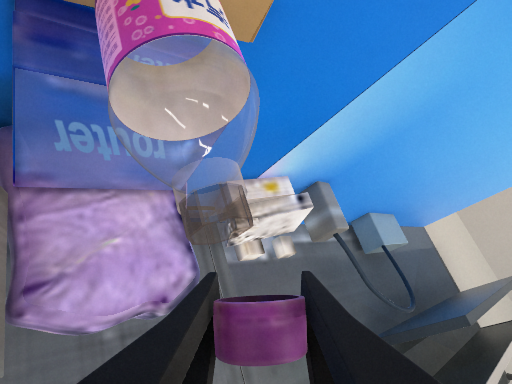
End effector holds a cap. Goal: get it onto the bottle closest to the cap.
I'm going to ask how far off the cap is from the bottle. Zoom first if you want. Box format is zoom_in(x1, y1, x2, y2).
zoom_in(120, 144, 360, 384)
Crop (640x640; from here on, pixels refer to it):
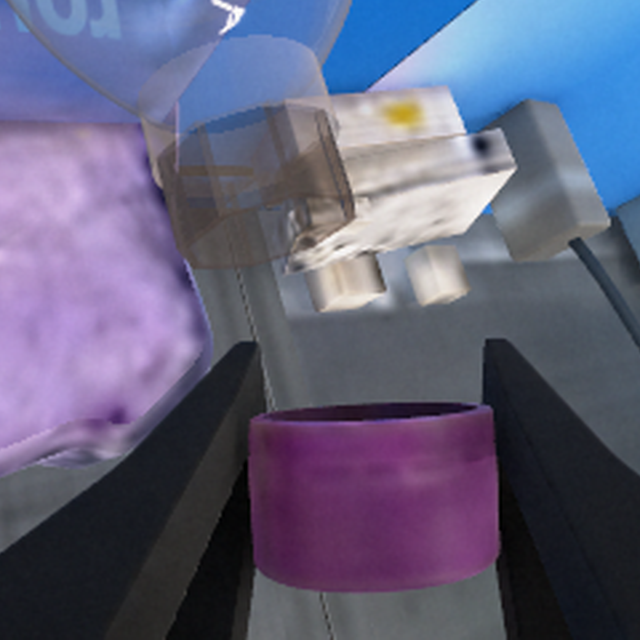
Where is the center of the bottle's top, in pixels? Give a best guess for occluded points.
[271, 233]
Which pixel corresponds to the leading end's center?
[370, 411]
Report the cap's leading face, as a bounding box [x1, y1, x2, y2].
[247, 401, 494, 423]
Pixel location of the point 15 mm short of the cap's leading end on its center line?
[376, 543]
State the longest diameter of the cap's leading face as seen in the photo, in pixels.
247 px
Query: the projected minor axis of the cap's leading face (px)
20 px
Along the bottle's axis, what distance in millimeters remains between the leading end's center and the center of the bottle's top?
24.8 mm
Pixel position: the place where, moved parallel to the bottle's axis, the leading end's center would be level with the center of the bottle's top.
[314, 227]
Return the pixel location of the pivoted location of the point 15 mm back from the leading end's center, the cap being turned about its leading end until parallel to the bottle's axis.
[409, 539]
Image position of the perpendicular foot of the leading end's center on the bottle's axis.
[324, 423]
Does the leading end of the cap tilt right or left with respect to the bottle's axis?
right
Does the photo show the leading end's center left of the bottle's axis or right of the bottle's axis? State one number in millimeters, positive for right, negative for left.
+5.8
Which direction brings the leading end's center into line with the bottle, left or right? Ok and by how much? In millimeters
left, 5.8 mm
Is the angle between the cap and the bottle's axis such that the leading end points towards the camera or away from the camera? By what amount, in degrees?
towards, 11°
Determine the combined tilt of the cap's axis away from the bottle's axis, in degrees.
18°
